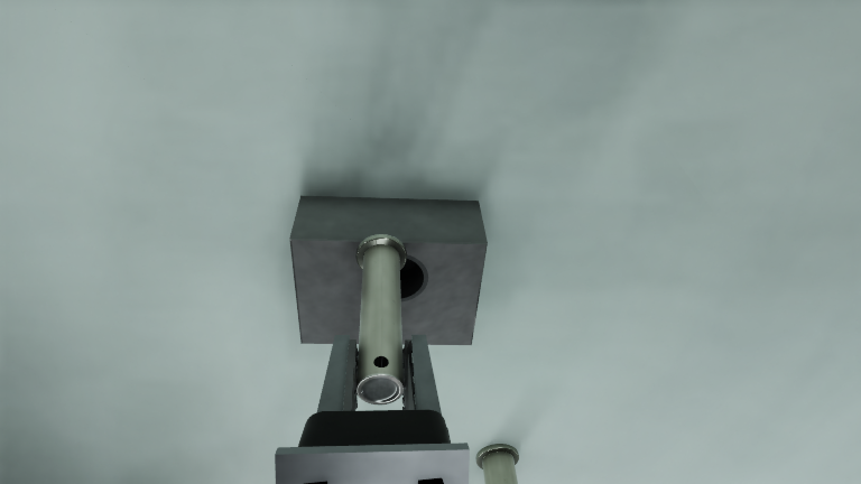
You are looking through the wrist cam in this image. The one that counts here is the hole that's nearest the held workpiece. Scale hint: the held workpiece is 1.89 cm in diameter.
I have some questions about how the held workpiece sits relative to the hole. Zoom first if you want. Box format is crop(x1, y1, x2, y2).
crop(270, 150, 540, 420)
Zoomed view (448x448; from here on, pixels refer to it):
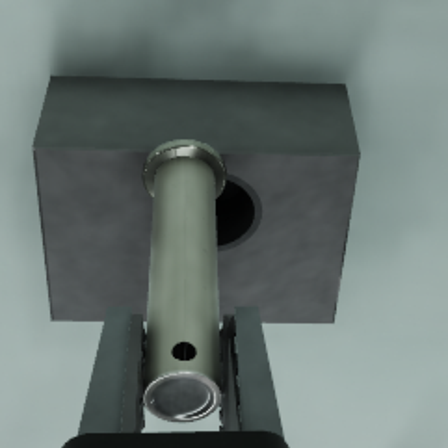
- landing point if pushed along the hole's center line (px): [184, 171]
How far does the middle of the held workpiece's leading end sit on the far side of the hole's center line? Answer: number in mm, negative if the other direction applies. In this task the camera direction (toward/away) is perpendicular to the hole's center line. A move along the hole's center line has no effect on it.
-12.2
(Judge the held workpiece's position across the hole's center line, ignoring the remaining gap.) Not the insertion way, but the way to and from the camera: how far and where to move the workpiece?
12.2 mm farther from the camera
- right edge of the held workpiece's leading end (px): [226, 172]
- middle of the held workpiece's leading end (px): [184, 171]
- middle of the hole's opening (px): [208, 212]
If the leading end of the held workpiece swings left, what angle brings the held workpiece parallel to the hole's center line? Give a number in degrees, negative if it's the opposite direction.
-1
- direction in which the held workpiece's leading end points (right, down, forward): [-0.07, -0.60, 0.80]
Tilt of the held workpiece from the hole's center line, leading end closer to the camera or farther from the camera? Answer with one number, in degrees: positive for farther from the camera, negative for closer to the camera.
0
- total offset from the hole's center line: 13.5 mm
